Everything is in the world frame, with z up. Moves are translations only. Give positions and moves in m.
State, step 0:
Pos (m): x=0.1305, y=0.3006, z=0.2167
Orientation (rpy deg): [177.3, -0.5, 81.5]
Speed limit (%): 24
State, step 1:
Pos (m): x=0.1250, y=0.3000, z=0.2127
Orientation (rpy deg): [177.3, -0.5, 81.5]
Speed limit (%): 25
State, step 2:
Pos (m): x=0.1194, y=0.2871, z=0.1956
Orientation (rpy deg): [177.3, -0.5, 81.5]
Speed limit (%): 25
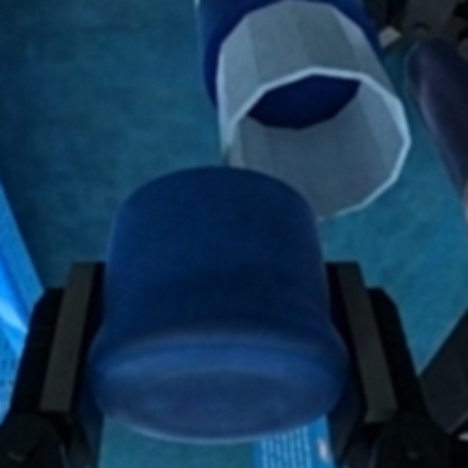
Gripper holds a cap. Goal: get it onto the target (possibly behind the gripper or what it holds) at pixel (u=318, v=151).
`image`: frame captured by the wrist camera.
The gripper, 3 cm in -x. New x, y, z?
x=0.0894, y=0.2871, z=0.1956
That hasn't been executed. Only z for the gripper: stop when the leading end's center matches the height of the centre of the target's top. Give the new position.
x=0.1194, y=0.2871, z=0.1898
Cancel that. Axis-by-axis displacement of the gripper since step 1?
x=-0.0056, y=-0.0129, z=-0.0171
